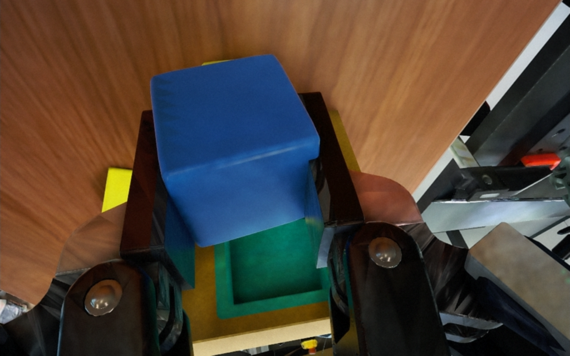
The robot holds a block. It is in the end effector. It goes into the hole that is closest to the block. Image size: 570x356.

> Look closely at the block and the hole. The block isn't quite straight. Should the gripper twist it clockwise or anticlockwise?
clockwise
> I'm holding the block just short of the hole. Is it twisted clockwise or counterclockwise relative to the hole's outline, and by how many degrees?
Counterclockwise, 9 degrees.
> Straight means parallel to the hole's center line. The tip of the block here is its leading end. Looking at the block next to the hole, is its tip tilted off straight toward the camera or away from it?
Its tip is tilted off toward the camera.
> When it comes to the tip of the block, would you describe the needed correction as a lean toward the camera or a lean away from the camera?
Away
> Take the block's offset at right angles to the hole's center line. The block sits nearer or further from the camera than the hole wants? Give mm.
Further, 4.7 mm.
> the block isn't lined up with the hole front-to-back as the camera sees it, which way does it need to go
forward, toward the camera
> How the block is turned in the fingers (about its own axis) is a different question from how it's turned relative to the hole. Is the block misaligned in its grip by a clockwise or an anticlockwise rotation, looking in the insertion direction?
Anticlockwise
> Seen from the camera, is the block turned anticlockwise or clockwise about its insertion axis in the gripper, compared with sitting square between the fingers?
Anticlockwise
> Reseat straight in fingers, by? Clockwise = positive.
+9°
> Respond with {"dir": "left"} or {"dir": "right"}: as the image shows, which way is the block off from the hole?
{"dir": "left"}
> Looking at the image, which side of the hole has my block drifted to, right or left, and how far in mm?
Left, 7.1 mm
